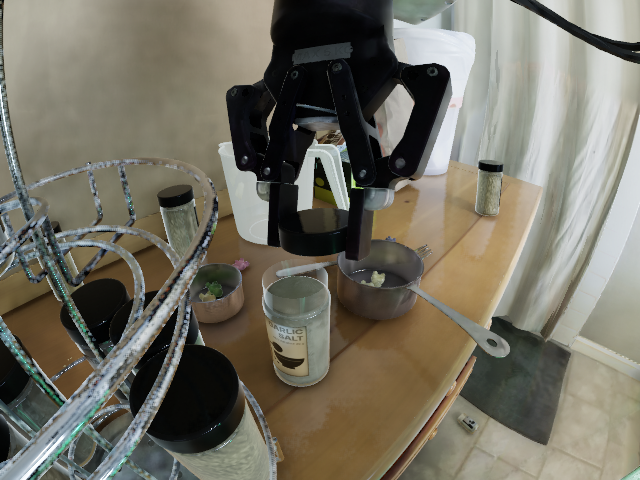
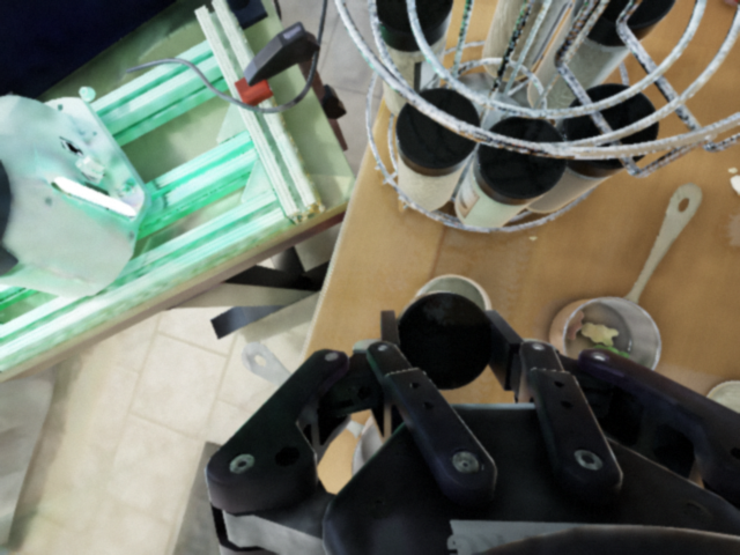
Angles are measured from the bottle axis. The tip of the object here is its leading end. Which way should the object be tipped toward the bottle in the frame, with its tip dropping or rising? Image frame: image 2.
dropping
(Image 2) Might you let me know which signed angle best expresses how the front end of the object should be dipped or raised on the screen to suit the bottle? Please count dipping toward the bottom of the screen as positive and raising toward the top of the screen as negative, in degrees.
+4°
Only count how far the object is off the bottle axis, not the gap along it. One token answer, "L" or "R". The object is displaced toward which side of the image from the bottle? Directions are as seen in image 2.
L
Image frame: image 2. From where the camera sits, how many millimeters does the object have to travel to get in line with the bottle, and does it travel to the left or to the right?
10.9 mm, to the right
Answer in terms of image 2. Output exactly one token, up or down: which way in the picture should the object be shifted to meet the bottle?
up
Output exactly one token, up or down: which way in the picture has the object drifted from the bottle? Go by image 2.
down
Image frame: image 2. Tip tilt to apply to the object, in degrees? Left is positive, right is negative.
-6°
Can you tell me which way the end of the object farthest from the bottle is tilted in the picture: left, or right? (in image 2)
Right
